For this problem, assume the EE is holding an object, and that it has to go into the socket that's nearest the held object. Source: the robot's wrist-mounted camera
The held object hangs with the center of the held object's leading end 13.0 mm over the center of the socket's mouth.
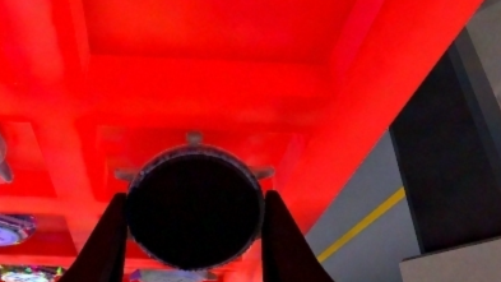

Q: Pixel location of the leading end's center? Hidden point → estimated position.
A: [194, 197]

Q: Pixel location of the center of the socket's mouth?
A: [196, 170]

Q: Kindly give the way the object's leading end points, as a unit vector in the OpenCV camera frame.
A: [-0.01, -0.30, 0.96]

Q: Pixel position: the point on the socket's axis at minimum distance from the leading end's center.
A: [196, 205]

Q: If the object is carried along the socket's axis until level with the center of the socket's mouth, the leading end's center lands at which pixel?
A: [194, 161]

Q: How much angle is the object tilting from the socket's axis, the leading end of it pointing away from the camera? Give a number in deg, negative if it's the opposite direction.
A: 39

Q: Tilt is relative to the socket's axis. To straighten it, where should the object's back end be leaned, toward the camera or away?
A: It should be leaned away from the camera.

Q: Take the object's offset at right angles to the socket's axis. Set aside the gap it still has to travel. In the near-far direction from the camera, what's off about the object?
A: It's too near the camera.

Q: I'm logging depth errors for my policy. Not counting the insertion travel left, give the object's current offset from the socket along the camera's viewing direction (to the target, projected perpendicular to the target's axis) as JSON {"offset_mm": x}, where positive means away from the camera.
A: {"offset_mm": -6.2}

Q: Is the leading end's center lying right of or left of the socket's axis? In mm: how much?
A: Left, 0.4 mm
